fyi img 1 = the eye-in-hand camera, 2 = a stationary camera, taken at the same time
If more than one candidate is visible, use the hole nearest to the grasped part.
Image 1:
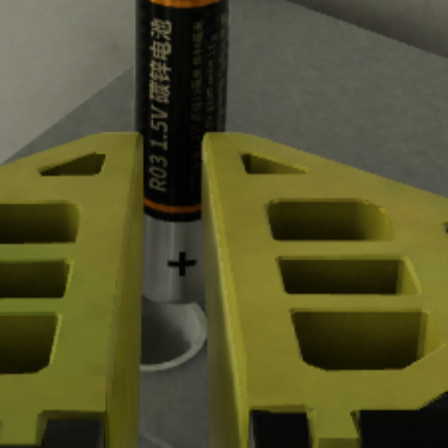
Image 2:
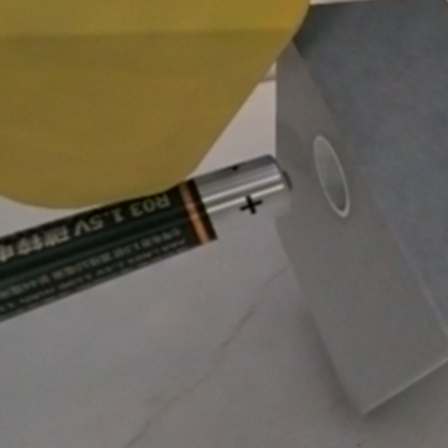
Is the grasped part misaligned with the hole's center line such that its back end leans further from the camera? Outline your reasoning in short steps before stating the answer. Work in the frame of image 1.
Leading end at [175, 287]
30 mm back along its center line: [181, 58]
If it were straight, that would be at [178, 66]
The difference has a component of 9.0 px further from the camera
At about 5.16 px/mm, that's 9.0 / 5.16 = 1.7 mm
Its back end leans asin(1.7 / 30) = 3° that way, so its leading end points nearer to the camera
Final answer: Yes

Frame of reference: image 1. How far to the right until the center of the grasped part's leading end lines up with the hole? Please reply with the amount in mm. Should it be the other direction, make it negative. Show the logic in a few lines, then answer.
Leading end at [175, 287], hole at [146, 326]
Gap along the axis ≈ 5.8 mm
Pushed straight in, it lands at [174, 326]
Its miss has a component of 28.8 px to the right
Scale that way ≈ 8.6 px/mm
Offset = 28.8 / 8.6 = 3.3 mm
Final answer: -3.3

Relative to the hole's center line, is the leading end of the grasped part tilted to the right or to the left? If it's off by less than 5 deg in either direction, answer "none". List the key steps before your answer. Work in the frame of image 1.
Leading end at [175, 287]
30 mm back along its center line: [181, 58]
If it were straight, that would be at [178, 66]
The difference has a component of 2.4 px to the right
At about 9.33 px/mm, that's 2.4 / 9.33 = 0.3 mm
Its back end leans asin(0.3 / 30) = 1° that way, so its leading end points to the left
Final answer: none

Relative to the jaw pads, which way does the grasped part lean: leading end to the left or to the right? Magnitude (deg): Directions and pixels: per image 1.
Left, 1 deg
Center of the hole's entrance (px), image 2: [330, 176]
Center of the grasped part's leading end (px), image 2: [289, 179]
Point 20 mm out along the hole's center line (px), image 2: [195, 218]
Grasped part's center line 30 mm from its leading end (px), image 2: [58, 259]
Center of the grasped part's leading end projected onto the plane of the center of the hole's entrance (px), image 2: [323, 169]

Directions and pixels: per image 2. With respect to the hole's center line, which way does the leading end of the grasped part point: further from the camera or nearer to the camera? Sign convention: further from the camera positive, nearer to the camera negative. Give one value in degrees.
-2

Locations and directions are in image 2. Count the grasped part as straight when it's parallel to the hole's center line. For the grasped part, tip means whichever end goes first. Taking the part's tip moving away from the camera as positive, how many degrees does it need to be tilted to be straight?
2°

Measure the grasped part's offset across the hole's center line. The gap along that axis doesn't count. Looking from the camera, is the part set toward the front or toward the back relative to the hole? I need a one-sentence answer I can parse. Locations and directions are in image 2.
It is set toward the back.

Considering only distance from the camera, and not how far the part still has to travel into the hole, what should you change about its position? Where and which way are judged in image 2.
Move it closer to the camera
